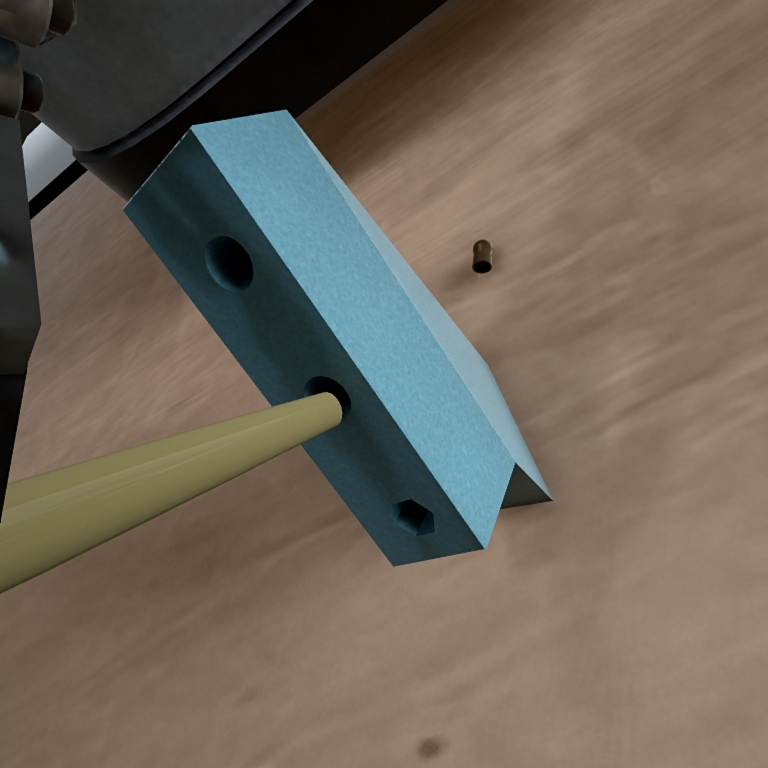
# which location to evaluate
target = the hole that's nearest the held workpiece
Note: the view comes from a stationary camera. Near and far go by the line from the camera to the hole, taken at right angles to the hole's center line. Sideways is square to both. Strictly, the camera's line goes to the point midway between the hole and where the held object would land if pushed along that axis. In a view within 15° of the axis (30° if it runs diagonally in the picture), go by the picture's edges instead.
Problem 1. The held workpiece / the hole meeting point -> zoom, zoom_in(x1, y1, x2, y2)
zoom_in(190, 300, 440, 550)
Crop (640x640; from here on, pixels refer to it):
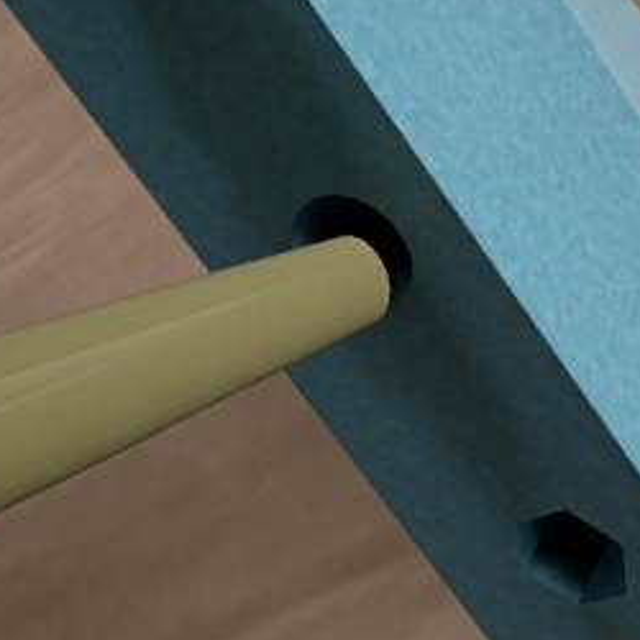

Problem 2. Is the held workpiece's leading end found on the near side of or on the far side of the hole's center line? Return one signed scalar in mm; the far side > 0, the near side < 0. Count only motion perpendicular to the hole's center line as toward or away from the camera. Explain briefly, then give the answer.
Leading end at [355, 280], hole at [351, 255]
Gap along the axis ≈ 1.6 mm
Pushed straight in, it lands at [363, 271]
Its miss has a component of 3.6 px to the far side
Scale that way ≈ 7.7 px/mm
Offset = 3.6 / 7.7 = 0.5 mm
Answer: 0.5

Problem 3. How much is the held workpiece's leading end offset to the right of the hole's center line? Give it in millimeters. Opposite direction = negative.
1.9

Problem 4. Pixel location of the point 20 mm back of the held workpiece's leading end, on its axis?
[185, 347]

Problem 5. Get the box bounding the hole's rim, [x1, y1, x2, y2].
[291, 194, 413, 313]

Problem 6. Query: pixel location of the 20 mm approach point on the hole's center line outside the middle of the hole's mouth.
[235, 380]

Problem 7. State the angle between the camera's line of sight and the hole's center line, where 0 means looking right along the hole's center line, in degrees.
44

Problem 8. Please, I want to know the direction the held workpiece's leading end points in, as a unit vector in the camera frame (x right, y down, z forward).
[0.62, -0.24, 0.75]

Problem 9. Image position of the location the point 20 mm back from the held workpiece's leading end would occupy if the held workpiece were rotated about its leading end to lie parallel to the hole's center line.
[240, 409]

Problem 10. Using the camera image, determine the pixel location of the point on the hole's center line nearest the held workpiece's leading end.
[343, 264]

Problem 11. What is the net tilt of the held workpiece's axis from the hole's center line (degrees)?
20
